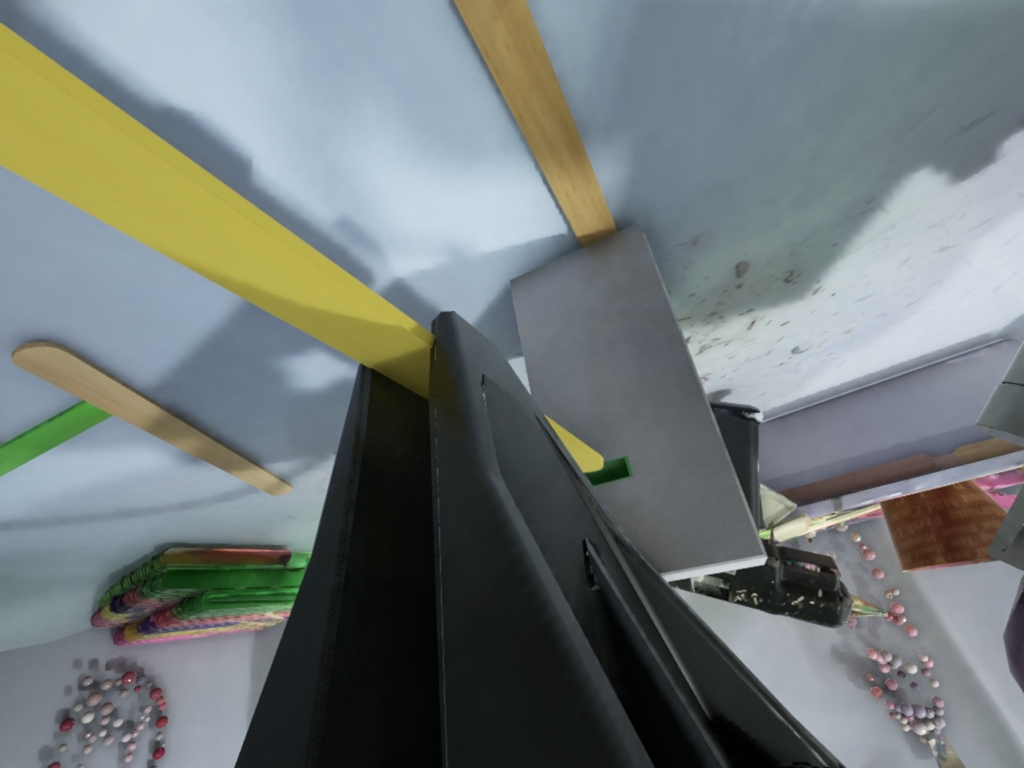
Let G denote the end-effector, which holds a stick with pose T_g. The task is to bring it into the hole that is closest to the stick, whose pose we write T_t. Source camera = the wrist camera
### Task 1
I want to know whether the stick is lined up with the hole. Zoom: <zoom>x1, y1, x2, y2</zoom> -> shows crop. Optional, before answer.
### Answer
<zoom>540, 410, 660, 530</zoom>
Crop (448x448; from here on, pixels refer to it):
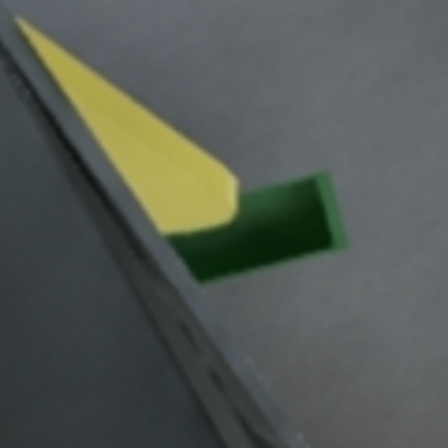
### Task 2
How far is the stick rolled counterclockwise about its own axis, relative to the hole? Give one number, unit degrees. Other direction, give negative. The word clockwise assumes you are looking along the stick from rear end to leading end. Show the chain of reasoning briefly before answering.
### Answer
Across its leading end, its midline runs from [175, 231] to [175, 202]
Matched to the hole, that would run from [178, 231] to [172, 203]
So it's rolled about 12° clockwise
So: -12
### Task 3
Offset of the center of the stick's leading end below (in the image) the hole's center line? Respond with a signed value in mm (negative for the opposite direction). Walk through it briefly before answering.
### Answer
Leading end at [175, 217], hole at [212, 242]
Gap along the axis ≈ 7.6 mm
Pushed straight in, it lands at [211, 241]
Its miss has a component of 1.1 px up in the image
Scale that way ≈ 15.67 px/mm
Offset = 1.1 / 15.67 = 0.1 mm
So: -0.1
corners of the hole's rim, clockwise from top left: [97, 237], [316, 176], [335, 247], [111, 305]
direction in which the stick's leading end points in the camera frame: [0.58, 0.42, 0.70]
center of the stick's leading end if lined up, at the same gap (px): [176, 218]
